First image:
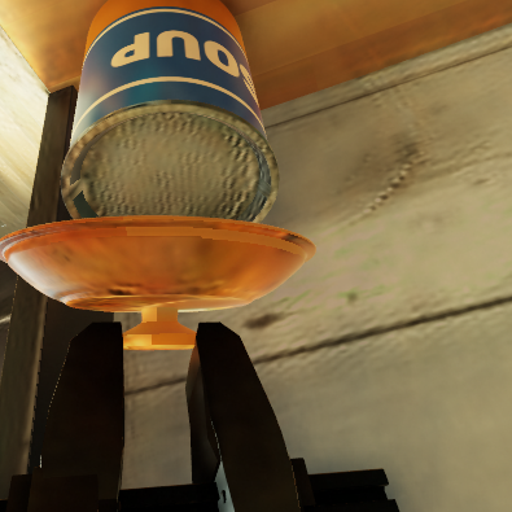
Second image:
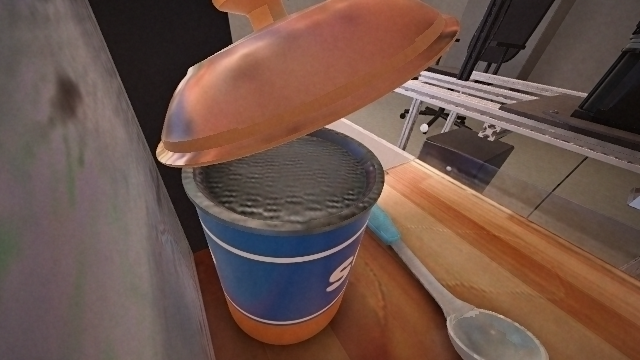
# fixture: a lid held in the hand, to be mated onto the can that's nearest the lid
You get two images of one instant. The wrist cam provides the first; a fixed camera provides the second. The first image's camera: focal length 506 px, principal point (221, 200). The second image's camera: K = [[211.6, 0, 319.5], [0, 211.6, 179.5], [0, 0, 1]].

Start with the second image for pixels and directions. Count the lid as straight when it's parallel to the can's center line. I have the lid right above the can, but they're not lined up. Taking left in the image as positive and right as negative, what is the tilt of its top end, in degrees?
26°

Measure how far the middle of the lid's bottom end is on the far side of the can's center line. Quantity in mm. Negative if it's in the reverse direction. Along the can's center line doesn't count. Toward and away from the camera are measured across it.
4

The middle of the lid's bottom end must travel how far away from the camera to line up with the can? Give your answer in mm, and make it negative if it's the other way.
-4

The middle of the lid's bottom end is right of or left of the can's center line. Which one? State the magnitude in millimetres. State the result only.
0 mm

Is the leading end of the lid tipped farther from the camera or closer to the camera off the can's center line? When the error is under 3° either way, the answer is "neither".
neither

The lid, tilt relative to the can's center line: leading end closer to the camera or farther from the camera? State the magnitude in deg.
0°

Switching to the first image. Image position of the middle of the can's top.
(172, 193)

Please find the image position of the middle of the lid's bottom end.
(160, 256)

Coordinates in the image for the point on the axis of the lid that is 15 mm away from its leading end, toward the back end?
(159, 311)

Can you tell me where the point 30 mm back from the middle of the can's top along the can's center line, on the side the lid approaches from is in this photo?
(176, 272)

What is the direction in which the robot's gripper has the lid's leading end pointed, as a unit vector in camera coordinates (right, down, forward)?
[-0.02, -0.96, 0.30]

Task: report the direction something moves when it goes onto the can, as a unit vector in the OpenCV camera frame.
[-0.10, -0.73, 0.68]

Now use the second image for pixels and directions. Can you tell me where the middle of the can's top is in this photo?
(290, 156)

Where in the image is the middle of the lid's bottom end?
(293, 78)

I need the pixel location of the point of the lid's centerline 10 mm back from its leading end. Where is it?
(278, 41)

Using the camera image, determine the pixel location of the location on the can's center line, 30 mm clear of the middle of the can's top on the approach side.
(292, 61)

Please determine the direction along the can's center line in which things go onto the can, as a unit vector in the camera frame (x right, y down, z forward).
[-0.10, 0.81, 0.58]

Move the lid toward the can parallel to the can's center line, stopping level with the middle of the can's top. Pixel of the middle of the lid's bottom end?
(291, 151)

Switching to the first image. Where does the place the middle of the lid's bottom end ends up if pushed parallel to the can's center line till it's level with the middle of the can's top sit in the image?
(159, 191)
